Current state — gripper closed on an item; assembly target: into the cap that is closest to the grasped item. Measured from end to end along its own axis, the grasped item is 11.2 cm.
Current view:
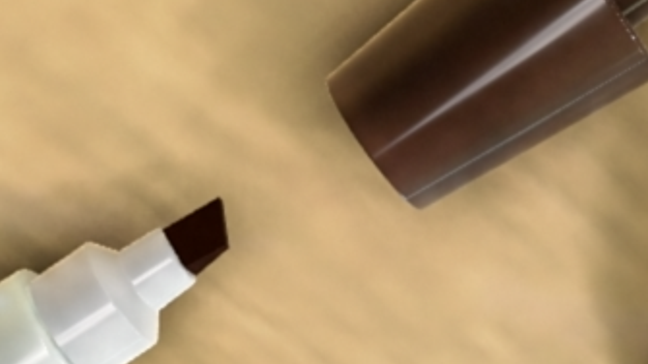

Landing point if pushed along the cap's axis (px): (359, 119)
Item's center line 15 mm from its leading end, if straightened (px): (112, 296)
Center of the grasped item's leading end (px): (229, 212)
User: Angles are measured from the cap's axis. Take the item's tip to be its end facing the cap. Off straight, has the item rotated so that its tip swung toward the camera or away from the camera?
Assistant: Away from the camera
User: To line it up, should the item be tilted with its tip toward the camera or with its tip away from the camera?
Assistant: Tilt it 6.3° with its tip toward the camera.
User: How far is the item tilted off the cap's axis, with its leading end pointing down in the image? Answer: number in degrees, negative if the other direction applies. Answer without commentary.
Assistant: 1.0
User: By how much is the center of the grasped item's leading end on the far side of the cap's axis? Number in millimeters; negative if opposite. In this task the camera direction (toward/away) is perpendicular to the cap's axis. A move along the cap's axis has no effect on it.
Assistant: 1.9
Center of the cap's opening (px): (373, 144)
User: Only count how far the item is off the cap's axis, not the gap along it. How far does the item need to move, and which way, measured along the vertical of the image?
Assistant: 2.7 mm toward the bottom
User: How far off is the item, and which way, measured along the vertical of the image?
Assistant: 2.7 mm toward the top
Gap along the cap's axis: 15.2 mm
